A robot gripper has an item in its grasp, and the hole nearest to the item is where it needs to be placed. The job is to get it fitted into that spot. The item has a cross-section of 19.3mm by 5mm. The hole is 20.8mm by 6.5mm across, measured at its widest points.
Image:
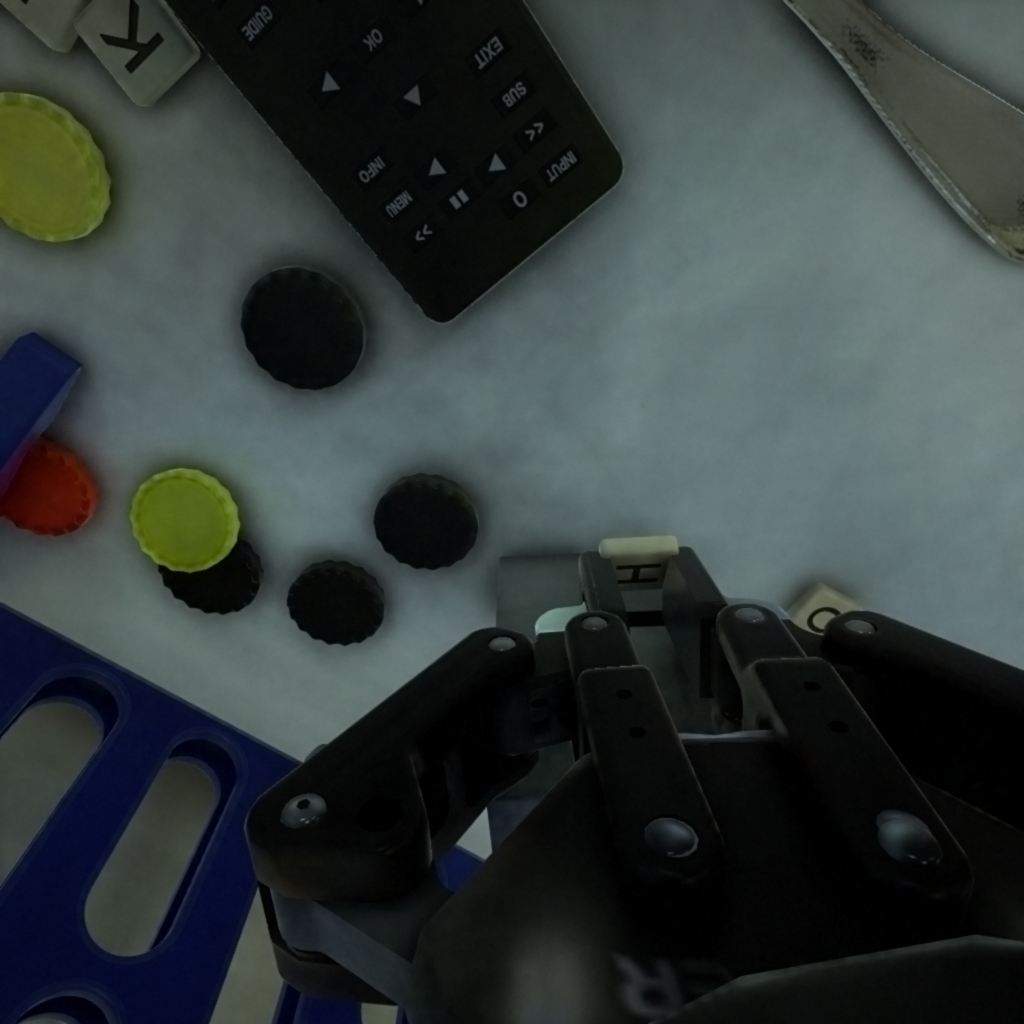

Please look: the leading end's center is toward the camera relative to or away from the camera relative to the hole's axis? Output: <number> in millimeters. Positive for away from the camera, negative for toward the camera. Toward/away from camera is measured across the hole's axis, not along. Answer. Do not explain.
-0.2

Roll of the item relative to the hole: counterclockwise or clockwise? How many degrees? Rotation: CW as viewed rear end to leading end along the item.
counterclockwise, 2°

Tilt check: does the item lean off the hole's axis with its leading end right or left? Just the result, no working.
left

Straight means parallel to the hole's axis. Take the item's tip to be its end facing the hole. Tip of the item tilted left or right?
Left

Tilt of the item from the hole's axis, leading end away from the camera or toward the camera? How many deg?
away, 24°

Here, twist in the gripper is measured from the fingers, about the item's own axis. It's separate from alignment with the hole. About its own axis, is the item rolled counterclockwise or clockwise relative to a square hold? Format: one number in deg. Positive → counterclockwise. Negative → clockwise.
1

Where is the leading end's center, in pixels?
(632, 584)

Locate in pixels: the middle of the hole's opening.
(631, 619)

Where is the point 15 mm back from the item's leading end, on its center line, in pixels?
(638, 554)

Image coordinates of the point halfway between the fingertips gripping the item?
(634, 583)

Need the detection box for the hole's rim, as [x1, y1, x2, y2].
[593, 610, 671, 628]

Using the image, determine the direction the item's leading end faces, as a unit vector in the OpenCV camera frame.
[0.04, 0.60, 0.80]

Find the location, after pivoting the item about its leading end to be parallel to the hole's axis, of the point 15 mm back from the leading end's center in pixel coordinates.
(633, 537)

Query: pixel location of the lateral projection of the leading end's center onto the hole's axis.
(633, 584)

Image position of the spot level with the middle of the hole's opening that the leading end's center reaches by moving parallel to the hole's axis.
(630, 619)
